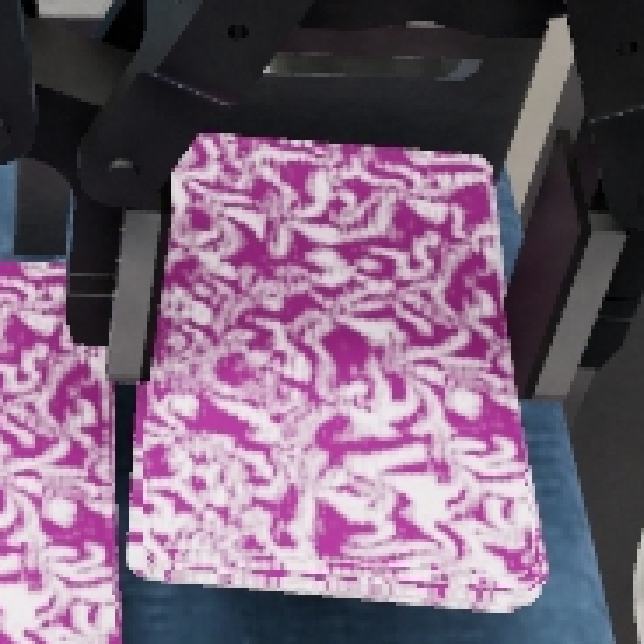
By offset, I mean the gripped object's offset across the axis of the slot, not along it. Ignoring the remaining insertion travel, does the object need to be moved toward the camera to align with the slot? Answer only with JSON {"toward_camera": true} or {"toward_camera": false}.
{"toward_camera": true}
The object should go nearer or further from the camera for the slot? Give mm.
Nearer, 11.3 mm.
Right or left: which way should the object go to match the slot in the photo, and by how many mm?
Left, 3.3 mm
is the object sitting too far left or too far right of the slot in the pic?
too far right
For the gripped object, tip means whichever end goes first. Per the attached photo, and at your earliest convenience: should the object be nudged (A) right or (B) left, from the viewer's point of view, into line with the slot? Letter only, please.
B
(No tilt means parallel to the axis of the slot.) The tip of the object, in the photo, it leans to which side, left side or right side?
right
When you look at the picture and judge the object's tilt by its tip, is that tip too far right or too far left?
The tip is too far right.
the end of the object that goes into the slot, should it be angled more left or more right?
left
